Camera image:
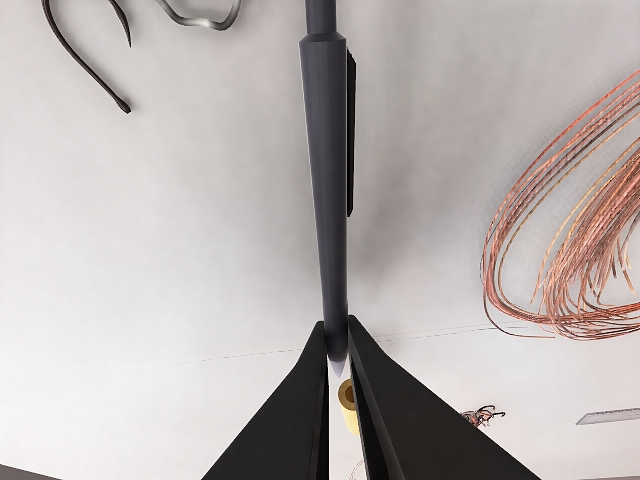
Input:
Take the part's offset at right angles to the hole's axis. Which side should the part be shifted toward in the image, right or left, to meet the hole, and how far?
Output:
Right, 5.2 mm
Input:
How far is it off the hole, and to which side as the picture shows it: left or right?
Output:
5.2 mm to the left
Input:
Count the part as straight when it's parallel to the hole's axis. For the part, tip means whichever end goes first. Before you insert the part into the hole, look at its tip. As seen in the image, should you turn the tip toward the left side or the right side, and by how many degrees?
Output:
The right side, 6 degrees
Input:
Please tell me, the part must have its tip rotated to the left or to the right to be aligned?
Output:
To the right.
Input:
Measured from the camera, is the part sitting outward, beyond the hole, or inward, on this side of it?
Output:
Outward
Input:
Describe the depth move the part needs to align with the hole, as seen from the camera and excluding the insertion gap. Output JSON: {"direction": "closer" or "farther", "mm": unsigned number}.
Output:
{"direction": "closer", "mm": 2.8}
